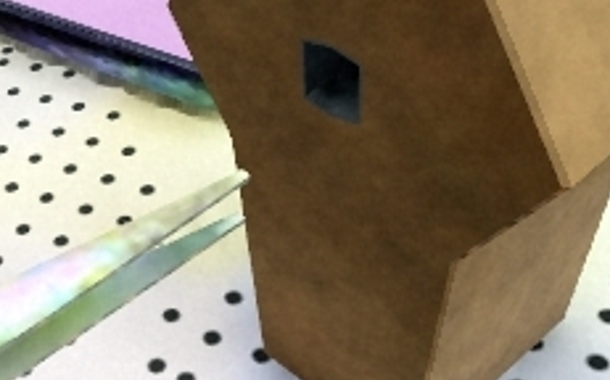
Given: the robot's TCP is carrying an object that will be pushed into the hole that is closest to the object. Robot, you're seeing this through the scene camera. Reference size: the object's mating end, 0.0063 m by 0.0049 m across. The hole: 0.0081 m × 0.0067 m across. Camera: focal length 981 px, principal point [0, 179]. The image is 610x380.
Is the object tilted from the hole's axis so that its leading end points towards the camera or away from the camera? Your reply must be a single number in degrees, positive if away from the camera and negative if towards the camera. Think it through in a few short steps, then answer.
If it were straight, the object would be seen about 60° from end-on
It's seen about 53° from end-on
Its back end leans 60 - 53 = 7° towards the camera, so its leading end points away from the camera
Answer: 7
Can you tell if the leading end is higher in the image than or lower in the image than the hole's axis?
Lower
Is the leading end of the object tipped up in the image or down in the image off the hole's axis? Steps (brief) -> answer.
Leading end at [243, 196]
20 mm back along its center line: [90, 281]
If it were straight, that would be at [93, 305]
The difference has a component of 20.8 px up in the image
At about 10.75 px/mm, that's 20.8 / 10.75 = 1.9 mm
Its back end leans asin(1.9 / 20) = 5° that way, so its leading end points down in the image
Answer: Down
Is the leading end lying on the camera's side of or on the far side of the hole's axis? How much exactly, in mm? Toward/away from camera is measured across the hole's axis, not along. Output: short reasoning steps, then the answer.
Leading end at [243, 196], hole at [330, 81]
Gap along the axis ≈ 12.2 mm
Pushed straight in, it lands at [326, 136]
Its miss has a component of 37.6 px away from the camera
Scale that way ≈ 6.02 px/mm
Offset = 37.6 / 6.02 = 6.2 mm
Answer: 6.2 mm to the far side
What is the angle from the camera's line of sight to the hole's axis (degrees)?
53
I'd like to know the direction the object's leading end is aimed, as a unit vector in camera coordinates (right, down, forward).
[0.82, -0.39, 0.43]
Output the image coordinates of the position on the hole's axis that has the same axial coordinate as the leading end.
[243, 142]
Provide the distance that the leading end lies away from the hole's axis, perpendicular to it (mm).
7.6
